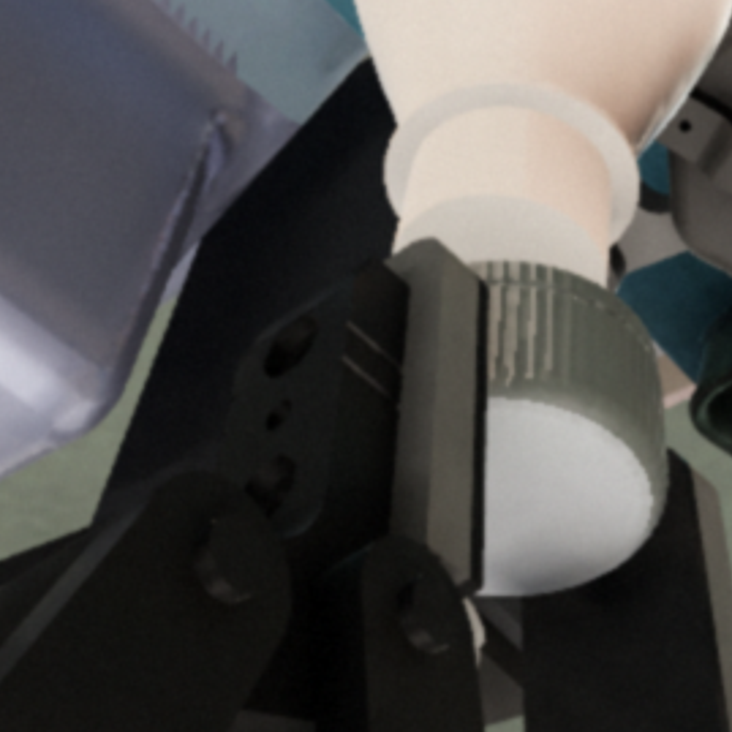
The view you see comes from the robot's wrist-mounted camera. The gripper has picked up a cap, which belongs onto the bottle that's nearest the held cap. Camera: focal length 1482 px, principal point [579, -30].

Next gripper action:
Tilt the cap's rear end 2.9° left, pivoting on its leading end. Shift the cap 2 mm left and 2 mm farther from the camera. Then push it straight on.

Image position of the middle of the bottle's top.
[498, 276]

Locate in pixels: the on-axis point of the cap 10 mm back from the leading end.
[502, 443]

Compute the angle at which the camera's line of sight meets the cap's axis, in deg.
48.0

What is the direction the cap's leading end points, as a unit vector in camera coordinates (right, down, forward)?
[0.01, -0.54, 0.84]

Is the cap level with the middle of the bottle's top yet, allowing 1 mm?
No

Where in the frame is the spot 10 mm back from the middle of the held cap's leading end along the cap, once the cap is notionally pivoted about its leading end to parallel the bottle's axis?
[497, 444]

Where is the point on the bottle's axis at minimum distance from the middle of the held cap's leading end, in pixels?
[483, 375]
